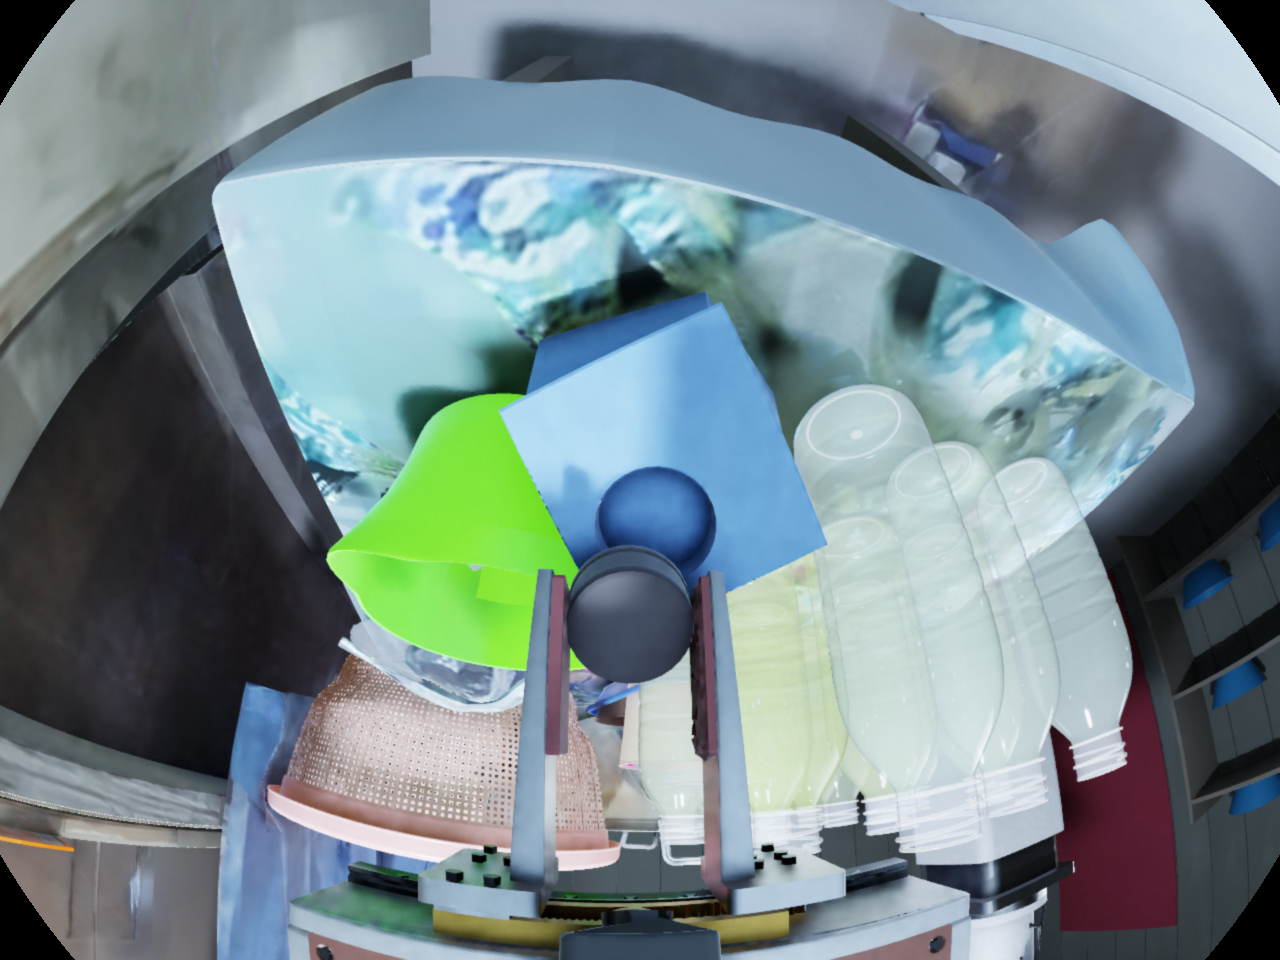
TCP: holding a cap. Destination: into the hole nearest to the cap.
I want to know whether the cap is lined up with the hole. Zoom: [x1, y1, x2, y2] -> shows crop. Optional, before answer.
[480, 350, 870, 740]
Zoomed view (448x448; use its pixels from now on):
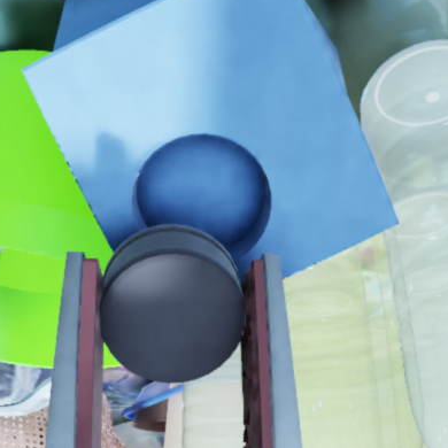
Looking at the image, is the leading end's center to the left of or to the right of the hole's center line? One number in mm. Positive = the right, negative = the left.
-6.7
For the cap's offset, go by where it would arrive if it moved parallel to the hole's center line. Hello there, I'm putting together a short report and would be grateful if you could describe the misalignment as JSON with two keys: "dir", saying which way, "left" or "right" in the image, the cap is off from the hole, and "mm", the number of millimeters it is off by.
{"dir": "left", "mm": 6.7}
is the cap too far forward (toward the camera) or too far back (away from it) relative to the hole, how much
too far back, 20.7 mm
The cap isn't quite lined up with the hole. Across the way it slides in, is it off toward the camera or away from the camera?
away
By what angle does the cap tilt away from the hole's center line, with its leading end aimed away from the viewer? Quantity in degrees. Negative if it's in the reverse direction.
0.1
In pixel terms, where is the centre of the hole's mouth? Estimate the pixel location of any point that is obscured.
(201, 203)
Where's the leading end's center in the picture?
(170, 288)
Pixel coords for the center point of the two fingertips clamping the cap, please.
(172, 273)
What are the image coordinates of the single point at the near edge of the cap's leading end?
(173, 222)
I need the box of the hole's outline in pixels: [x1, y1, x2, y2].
[132, 134, 271, 269]
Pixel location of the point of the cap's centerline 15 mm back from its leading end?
(172, 313)
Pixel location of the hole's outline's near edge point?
(204, 133)
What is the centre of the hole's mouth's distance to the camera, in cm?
14.3 cm
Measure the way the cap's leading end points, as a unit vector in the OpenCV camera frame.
[-0.04, -0.14, 0.99]
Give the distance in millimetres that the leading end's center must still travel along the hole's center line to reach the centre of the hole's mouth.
Can't tell exactly when looking along the axis: about 0 to 11 mm. A look from the side would help.
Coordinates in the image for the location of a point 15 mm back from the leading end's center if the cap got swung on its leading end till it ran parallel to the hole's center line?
(168, 313)
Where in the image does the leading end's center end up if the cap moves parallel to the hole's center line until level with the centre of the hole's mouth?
(171, 281)
